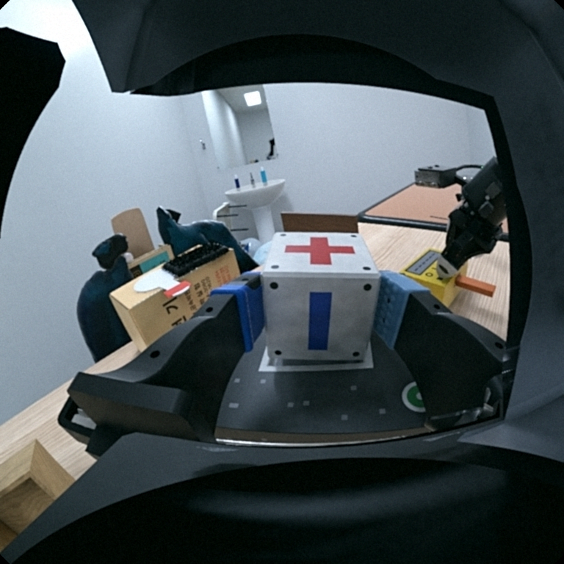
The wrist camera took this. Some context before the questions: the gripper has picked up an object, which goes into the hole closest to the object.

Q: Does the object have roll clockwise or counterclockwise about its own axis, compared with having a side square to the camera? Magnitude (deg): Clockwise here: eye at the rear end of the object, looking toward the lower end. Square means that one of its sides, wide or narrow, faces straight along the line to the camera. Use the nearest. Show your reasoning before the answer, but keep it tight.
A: Across its lower end, its midline runs from (273, 328) to (359, 330)
Square to the camera, that would run from (273, 327) to (359, 331)
So it's rolled about 2° counterclockwise
=> 2 degrees counterclockwise
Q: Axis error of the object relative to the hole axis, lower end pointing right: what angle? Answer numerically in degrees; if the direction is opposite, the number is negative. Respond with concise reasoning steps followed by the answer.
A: Lower end at (316, 330)
30 mm back along its center line: (318, 283)
If it were straight, that would be at (309, 282)
The difference has a component of 9.2 px right
At about 2.03 px/mm, that's 9.2 / 2.03 = 4.5 mm
Its rear end leans asin(4.5 / 30) = 9° that way, so its lower end points left
=> -9
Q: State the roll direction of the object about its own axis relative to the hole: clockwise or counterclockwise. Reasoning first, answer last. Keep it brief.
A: Across its lower end, its midline runs from (273, 328) to (359, 330)
Matched to the hole, that would run from (273, 326) to (359, 332)
So it's rolled about 4° counterclockwise
=> Counterclockwise
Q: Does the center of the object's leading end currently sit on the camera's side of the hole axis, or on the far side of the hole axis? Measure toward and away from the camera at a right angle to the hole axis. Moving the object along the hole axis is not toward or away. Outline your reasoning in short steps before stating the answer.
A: Lower end at (316, 330), hole at (318, 333)
Gap along the axis ≈ 6.0 mm
Pushed straight in, it lands at (317, 338)
Its miss has a component of 4.5 px towards the camera
Scale that way ≈ 1.11 px/mm
Offset = 4.5 / 1.11 = 4.1 mm
=> Camera's side
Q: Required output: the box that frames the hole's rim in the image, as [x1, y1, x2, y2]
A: [267, 306, 364, 365]
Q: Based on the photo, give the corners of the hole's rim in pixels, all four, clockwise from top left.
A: (282, 311), (358, 306), (364, 362), (267, 365)
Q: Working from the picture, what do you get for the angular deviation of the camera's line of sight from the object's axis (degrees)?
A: 50
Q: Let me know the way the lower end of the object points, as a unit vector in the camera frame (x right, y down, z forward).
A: [0.03, 0.86, 0.50]
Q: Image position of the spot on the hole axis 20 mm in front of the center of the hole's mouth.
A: (313, 304)
